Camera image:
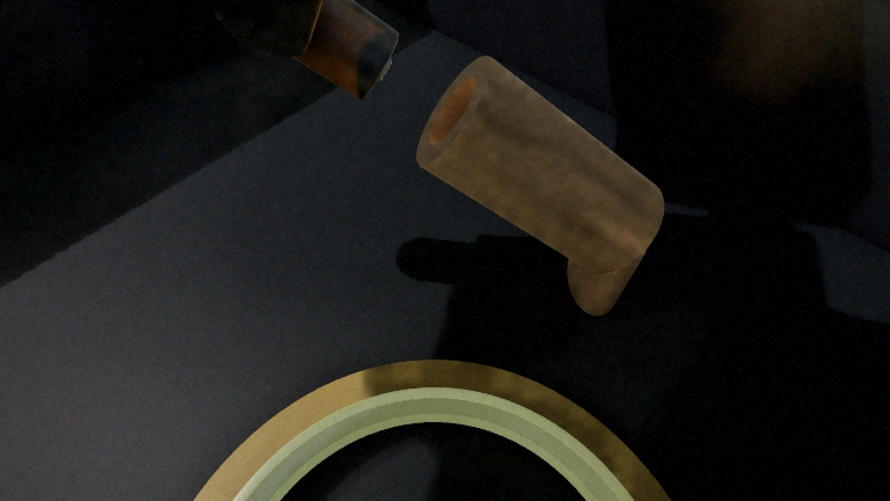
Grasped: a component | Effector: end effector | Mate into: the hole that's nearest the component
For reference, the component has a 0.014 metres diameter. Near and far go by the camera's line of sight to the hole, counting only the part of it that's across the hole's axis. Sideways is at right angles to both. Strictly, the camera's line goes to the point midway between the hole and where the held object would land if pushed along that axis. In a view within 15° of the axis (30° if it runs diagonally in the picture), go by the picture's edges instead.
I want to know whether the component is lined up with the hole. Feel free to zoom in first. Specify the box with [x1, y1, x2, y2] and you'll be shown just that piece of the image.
[310, 0, 550, 240]
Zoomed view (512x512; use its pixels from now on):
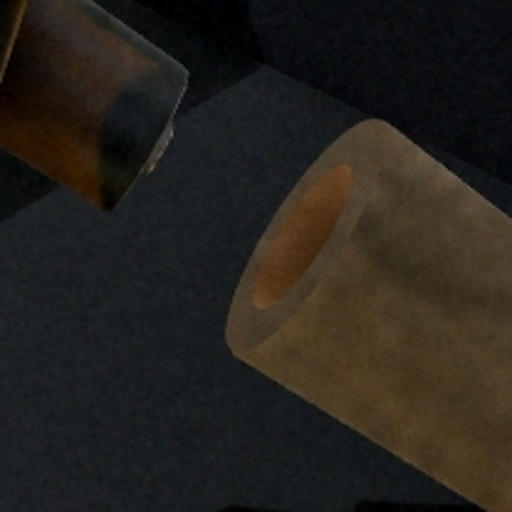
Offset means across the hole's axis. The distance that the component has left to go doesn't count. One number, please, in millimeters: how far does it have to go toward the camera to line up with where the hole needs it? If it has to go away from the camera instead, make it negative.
+1.5 mm
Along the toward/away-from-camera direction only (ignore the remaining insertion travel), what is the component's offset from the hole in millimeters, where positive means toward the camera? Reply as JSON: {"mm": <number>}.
{"mm": -1.5}
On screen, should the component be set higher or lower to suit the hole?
higher
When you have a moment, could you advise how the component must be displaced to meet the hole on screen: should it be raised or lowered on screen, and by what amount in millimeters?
Raised, 0.8 mm
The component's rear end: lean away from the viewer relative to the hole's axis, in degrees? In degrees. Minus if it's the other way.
2
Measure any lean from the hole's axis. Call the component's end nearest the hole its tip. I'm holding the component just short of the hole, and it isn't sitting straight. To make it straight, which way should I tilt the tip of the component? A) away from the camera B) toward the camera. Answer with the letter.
A
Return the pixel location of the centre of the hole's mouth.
(300, 236)
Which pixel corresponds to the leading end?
(160, 151)
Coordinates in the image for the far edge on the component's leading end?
(154, 147)
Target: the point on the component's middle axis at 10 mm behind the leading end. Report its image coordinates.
(58, 84)
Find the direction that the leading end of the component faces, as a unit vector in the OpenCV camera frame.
[0.82, 0.44, 0.36]
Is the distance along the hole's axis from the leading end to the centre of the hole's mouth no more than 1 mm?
No
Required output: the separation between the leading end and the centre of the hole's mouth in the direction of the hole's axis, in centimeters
1.44 cm
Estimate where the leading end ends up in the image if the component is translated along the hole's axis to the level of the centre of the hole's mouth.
(291, 242)
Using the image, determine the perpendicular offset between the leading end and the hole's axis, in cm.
0.18 cm
